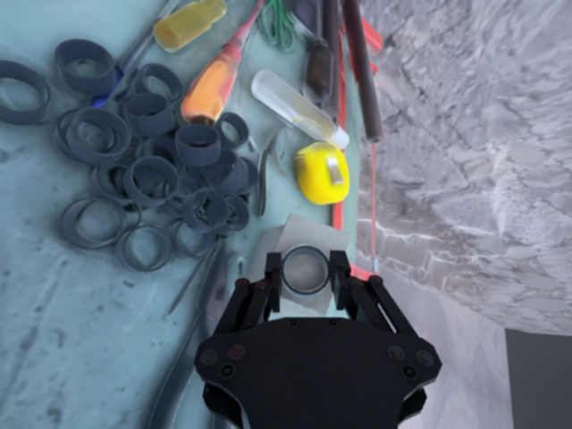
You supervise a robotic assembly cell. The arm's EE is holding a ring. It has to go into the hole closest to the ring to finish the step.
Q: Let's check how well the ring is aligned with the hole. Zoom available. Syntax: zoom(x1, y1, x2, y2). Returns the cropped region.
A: zoom(250, 230, 360, 340)
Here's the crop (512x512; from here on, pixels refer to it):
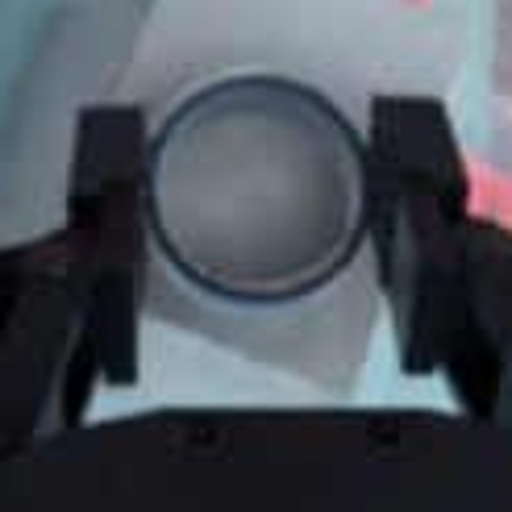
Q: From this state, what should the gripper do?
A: Move the ring 0.9 mm to the right and 7.7 mm toward the top of the picture. Then guide it straight in.
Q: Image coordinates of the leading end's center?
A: (253, 208)
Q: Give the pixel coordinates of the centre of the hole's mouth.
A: (254, 172)
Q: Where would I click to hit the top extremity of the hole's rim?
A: (251, 67)
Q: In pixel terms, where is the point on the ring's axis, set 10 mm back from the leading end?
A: (256, 193)
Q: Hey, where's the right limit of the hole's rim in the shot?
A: (363, 171)
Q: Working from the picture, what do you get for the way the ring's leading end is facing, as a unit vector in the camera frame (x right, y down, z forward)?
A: [0.02, 0.39, 0.92]
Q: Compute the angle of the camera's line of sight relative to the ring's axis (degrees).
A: 12
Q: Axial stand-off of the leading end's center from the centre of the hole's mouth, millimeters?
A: Can't tell exactly when looking along the axis: probably 2 to 23 mm. A side view would settle it.
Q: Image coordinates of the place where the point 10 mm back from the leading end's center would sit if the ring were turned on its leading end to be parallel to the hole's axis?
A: (257, 193)
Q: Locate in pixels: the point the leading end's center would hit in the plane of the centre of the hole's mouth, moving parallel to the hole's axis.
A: (249, 224)
